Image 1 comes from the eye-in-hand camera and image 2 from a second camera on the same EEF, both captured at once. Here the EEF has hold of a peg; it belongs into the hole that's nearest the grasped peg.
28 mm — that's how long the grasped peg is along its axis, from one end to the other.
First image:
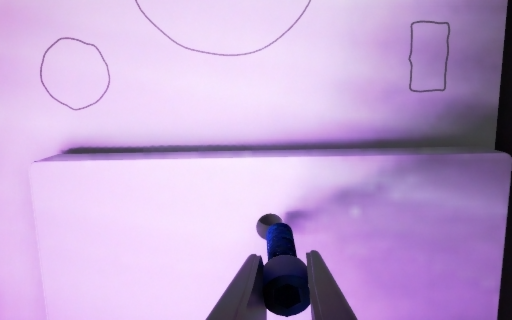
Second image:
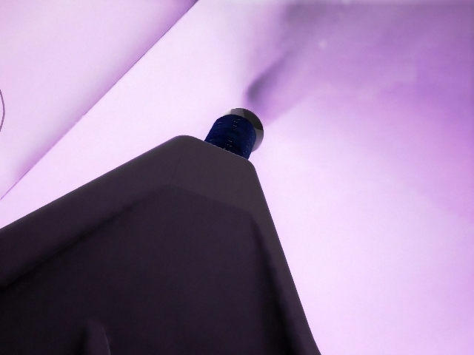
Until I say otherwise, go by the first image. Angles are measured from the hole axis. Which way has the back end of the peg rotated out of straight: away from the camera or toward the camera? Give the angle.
Away from the camera, 11°
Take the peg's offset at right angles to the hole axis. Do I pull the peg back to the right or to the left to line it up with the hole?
left
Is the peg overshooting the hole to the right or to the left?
right
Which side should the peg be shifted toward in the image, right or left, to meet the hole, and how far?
Left, 2.5 mm
